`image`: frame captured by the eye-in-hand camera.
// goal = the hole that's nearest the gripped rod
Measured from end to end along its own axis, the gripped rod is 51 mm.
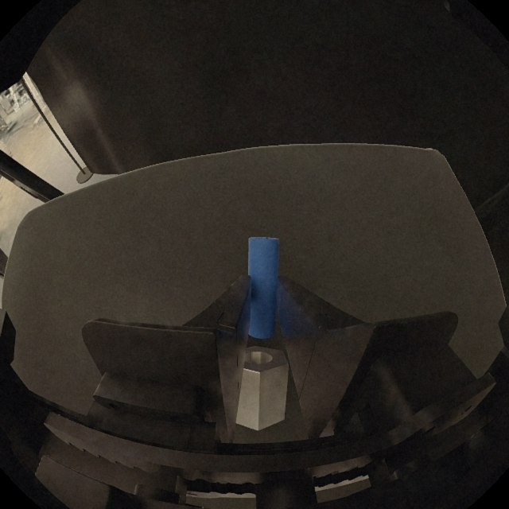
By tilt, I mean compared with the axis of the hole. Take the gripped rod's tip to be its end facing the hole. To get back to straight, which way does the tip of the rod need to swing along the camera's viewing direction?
Toward the camera
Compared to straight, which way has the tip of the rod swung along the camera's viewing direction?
Away from the camera
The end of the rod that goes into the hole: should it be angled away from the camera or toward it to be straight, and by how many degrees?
Toward the camera, 9°
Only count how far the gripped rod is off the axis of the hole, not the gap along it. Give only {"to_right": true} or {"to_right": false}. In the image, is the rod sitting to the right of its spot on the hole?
{"to_right": true}
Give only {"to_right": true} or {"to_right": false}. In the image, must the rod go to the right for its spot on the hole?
{"to_right": false}
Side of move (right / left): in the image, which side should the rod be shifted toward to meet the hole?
Left
